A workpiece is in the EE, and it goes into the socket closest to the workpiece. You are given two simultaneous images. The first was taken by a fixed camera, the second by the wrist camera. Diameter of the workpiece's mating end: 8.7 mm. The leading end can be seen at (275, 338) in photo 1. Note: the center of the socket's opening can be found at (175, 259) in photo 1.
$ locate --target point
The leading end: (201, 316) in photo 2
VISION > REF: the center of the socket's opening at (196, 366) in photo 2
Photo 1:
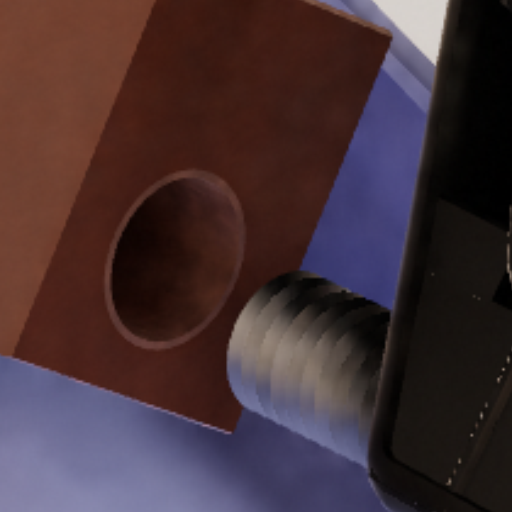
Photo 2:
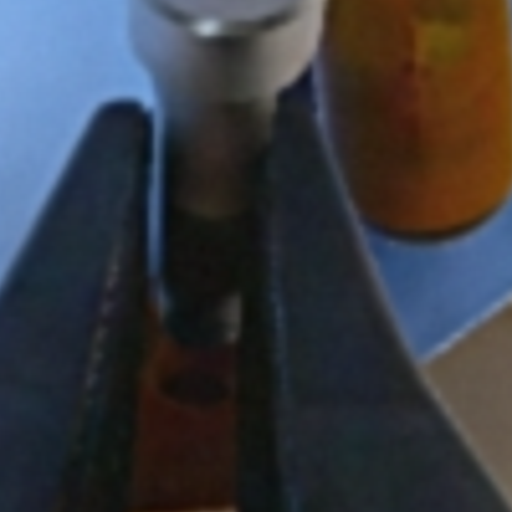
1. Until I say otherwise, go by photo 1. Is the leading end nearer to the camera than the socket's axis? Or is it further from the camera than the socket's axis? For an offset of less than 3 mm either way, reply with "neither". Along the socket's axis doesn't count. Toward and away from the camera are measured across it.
neither
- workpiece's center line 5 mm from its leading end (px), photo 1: (333, 366)
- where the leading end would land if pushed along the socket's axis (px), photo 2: (198, 351)
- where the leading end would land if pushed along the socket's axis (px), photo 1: (158, 286)
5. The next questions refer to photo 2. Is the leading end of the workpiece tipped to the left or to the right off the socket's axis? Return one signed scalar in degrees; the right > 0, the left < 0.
0.4
